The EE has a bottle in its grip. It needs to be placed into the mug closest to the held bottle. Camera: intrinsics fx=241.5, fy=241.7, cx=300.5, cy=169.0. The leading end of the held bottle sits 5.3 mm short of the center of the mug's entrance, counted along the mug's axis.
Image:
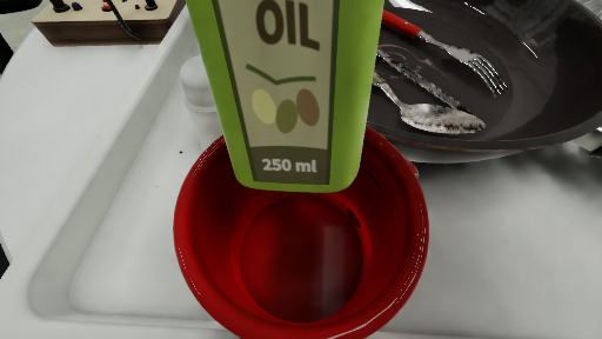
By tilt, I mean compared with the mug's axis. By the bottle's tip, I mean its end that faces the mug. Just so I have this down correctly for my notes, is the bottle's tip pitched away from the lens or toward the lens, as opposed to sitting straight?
Toward
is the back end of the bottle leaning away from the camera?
yes
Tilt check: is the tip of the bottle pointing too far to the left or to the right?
right
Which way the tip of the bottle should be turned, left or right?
It should be turned to the left.
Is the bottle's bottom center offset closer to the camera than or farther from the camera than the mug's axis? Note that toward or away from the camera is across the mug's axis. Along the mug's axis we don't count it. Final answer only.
farther
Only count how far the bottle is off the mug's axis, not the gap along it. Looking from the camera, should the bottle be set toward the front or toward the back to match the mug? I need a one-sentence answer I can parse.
It should be set toward the front.
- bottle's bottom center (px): (296, 163)
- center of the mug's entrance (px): (300, 196)
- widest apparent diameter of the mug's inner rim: 232 px
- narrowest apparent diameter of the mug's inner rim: 216 px
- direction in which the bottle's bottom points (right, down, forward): [0.04, 0.75, 0.66]
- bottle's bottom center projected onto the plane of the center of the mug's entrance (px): (296, 171)
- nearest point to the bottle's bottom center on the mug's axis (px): (300, 189)
